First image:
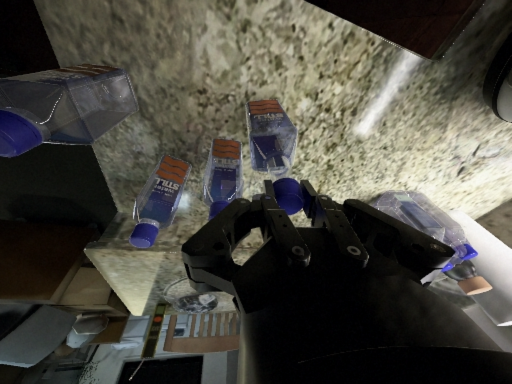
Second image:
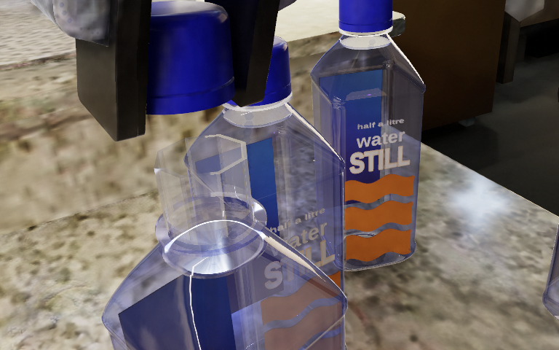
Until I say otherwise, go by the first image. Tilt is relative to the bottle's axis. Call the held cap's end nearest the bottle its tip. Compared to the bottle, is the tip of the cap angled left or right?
Right.
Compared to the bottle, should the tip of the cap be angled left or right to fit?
Left.
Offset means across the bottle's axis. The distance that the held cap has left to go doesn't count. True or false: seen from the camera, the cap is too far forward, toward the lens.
False
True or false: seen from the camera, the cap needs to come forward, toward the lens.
True
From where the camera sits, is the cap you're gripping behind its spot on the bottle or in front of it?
Behind
